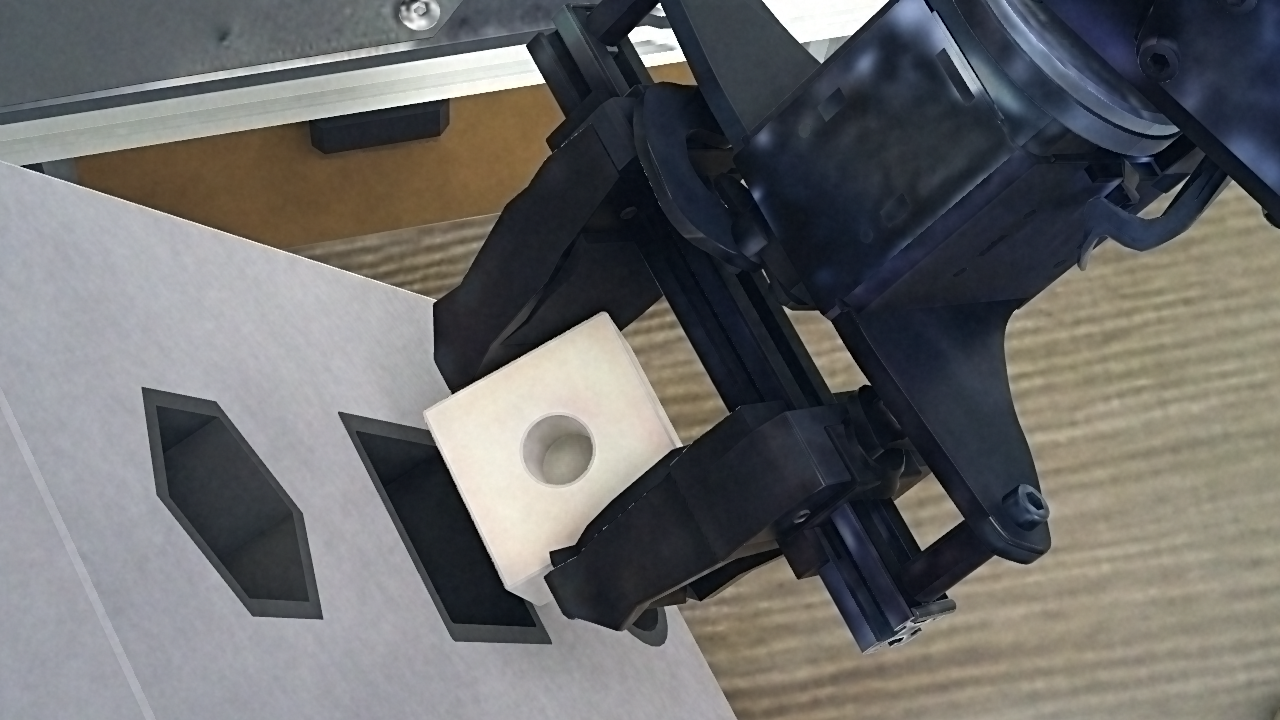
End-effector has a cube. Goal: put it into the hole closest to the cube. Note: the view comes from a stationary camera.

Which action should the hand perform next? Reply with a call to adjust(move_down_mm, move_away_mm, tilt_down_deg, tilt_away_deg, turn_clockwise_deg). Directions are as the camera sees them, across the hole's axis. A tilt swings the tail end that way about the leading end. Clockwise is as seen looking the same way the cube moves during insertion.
adjust(-0.2, 0.3, -4, -12, 4)

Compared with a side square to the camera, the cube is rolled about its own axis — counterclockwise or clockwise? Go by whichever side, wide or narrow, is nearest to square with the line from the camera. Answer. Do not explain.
Clockwise

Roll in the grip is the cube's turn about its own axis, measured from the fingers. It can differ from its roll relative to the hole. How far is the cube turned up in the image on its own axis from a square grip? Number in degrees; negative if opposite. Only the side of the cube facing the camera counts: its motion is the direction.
-6.3

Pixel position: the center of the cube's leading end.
(478, 513)

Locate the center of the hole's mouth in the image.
(448, 531)

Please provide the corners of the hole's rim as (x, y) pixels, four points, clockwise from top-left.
(354, 430), (444, 447), (537, 627), (452, 623)

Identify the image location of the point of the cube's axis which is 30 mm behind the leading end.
(661, 415)

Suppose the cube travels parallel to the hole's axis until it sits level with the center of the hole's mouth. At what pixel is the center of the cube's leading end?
(448, 532)

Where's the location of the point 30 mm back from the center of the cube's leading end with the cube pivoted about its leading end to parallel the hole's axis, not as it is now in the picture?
(648, 406)
